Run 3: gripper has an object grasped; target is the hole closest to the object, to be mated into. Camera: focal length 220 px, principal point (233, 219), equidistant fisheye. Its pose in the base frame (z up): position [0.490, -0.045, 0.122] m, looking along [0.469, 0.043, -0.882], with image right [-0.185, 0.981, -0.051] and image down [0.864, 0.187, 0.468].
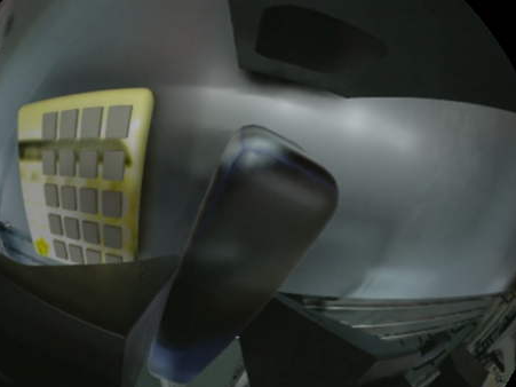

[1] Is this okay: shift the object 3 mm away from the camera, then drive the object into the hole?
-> No. Tilt the object's back end 12.5 degrees right, pivoting on its leading end. Then make that move, and push it straight in.
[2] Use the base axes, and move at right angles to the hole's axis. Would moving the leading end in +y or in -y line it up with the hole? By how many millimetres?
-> 1 mm +y
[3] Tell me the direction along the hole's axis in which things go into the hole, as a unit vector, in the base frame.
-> [-1.00, 0.00, 0.00]
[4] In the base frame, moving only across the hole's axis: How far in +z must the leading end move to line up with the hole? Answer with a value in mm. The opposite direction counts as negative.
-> -3
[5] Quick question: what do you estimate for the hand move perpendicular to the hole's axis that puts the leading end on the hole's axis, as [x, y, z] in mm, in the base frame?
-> [0.0, 1.1, -3.3]
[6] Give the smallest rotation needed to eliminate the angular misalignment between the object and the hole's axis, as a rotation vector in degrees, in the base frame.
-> [0, -1, 13]
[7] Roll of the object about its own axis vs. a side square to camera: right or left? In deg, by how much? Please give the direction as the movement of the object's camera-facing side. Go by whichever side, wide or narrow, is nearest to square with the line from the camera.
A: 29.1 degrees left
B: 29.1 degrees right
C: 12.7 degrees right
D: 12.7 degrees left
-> C
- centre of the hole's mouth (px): (309, 49)
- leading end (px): (286, 141)
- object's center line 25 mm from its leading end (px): (247, 216)
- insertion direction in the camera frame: [0.19, -0.86, -0.47]
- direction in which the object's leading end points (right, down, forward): [0.39, -0.79, -0.47]
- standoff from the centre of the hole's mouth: 28 mm
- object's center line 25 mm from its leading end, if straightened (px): (264, 222)
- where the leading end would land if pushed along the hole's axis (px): (308, 44)
